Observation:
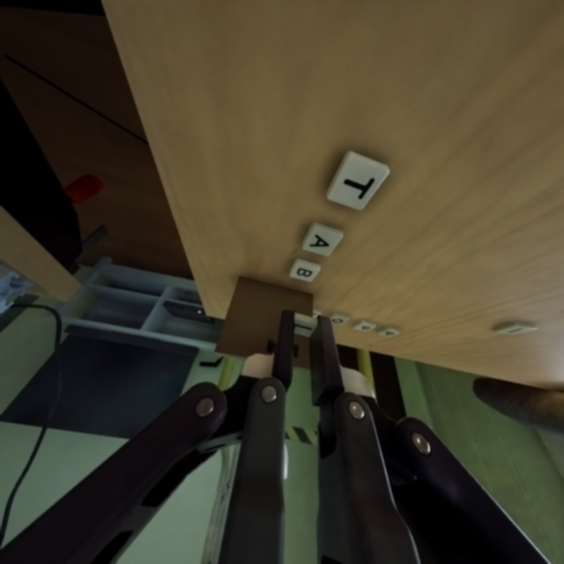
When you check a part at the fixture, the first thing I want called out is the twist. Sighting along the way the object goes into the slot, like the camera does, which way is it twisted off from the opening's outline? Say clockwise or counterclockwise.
clockwise
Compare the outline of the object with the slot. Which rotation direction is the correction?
Counterclockwise
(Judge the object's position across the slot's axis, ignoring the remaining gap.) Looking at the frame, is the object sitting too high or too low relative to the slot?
Too high
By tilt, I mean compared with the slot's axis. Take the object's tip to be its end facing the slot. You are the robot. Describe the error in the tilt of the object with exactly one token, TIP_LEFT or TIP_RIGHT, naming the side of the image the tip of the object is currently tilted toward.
TIP_RIGHT
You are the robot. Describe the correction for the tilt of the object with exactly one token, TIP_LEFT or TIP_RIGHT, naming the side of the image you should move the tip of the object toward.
TIP_LEFT
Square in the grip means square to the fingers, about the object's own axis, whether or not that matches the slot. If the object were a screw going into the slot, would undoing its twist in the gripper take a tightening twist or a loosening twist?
It would take a loosening twist of 5.1 degrees.
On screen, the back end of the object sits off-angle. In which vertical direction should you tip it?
Down
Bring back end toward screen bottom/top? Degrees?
Toward screen bottom, 5.9°
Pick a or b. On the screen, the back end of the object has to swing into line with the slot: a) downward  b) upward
a
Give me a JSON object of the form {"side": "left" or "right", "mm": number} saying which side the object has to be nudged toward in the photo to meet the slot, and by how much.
{"side": "left", "mm": 3.1}
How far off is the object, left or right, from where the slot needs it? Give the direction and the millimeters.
3.1 mm right
